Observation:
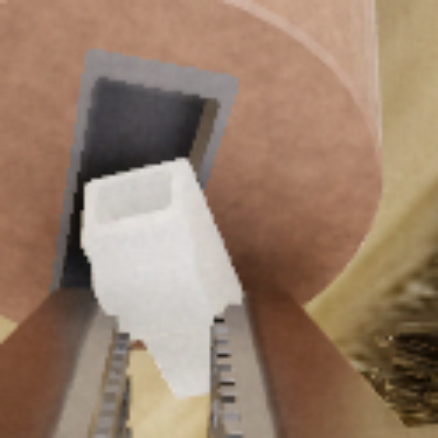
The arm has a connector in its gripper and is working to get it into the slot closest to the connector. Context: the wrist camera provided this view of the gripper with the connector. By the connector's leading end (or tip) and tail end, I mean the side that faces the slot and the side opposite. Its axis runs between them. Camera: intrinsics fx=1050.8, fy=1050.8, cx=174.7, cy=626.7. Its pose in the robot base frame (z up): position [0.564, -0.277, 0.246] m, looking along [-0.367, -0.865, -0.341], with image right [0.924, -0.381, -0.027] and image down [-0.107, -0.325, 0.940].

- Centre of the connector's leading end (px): [181, 264]
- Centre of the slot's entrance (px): [131, 206]
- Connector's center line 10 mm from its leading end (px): [179, 347]
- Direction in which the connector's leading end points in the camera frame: [0.02, -0.93, 0.35]
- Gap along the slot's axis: 0.6 mm
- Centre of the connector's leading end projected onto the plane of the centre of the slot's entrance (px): [181, 259]
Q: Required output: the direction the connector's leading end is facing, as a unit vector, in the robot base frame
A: [-0.02, -0.01, -1.00]
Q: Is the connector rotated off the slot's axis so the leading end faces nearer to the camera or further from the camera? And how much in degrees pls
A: Further, 1°
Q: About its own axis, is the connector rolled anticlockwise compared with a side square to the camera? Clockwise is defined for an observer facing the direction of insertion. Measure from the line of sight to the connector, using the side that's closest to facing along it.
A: Yes
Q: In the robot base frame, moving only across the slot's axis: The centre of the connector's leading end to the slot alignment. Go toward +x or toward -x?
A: -x
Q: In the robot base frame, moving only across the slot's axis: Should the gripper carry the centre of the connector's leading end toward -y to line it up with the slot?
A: No
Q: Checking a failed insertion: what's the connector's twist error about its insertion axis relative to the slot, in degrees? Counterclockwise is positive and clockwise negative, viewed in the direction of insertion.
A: 30°
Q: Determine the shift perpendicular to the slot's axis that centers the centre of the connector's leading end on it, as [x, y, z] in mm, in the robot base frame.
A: [-1.6, 8.6, 0.0]
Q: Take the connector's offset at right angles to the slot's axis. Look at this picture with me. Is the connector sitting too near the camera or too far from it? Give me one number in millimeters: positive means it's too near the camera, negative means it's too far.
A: -7.1 mm
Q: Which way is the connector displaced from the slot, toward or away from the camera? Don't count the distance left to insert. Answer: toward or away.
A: away
